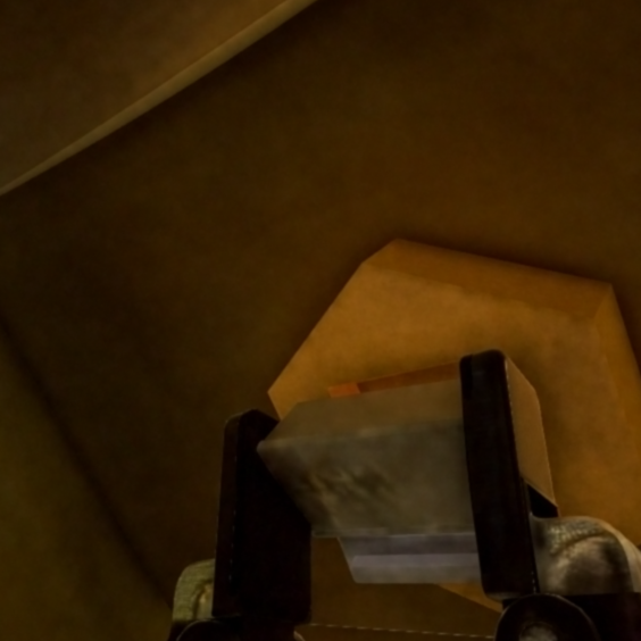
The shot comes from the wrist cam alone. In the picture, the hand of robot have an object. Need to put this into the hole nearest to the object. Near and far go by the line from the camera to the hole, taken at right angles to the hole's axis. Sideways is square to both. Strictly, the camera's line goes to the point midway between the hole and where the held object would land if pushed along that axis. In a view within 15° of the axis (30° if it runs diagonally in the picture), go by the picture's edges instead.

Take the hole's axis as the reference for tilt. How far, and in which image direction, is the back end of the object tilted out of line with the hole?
6° to the right
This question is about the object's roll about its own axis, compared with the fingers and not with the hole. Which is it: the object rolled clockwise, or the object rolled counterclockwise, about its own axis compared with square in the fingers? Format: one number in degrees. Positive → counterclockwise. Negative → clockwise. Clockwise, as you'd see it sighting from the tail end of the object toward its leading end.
-6
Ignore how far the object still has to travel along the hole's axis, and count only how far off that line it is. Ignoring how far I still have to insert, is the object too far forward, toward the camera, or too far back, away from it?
It's too far forward.
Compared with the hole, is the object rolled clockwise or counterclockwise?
Clockwise
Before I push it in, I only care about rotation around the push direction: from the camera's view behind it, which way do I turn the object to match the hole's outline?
Counterclockwise
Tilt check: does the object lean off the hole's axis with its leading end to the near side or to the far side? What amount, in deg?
5° to the far side
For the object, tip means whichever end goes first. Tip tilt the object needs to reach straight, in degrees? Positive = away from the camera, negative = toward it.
-5°
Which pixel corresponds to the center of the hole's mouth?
(439, 454)
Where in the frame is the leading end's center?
(418, 478)
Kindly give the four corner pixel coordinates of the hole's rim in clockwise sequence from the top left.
(326, 387), (499, 350), (566, 528), (393, 535)
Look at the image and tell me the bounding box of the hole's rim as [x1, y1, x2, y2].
[326, 350, 566, 535]
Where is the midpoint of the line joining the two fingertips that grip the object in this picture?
(372, 395)
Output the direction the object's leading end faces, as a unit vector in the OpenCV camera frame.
[0.39, -0.43, 0.82]
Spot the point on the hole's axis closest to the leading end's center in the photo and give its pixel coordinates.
(411, 496)
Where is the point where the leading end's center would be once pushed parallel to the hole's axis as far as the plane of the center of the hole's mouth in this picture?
(447, 436)
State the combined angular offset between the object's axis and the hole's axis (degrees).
8
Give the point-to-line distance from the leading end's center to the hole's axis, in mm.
5
